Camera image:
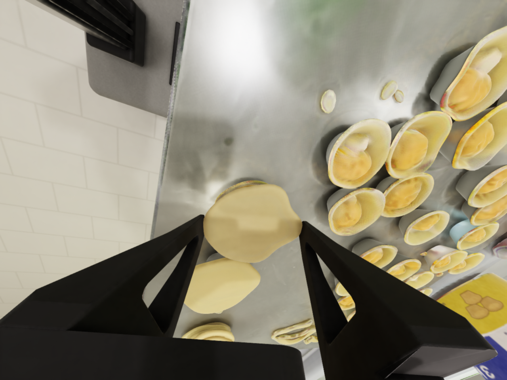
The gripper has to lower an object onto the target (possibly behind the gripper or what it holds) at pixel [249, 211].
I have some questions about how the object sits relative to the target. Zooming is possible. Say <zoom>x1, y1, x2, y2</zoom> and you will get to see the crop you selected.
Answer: <zoom>200, 140, 340, 280</zoom>
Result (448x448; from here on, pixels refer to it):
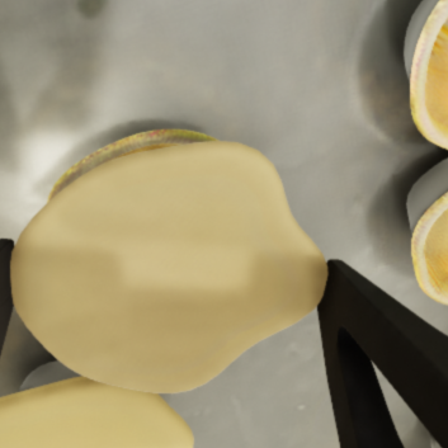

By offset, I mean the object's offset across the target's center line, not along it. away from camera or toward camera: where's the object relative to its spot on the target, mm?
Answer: away from camera, 3 mm

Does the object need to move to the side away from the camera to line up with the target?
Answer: No

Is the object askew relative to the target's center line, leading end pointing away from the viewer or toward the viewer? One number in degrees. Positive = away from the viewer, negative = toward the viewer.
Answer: 3

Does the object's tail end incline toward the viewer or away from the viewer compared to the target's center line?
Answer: Toward
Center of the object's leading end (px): (176, 259)
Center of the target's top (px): (158, 228)
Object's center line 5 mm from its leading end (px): (176, 273)
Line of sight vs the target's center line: 38°
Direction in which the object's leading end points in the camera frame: [0.03, -0.48, 0.87]
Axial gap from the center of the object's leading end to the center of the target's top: 9 mm
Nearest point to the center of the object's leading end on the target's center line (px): (164, 253)
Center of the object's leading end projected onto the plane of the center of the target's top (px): (169, 234)
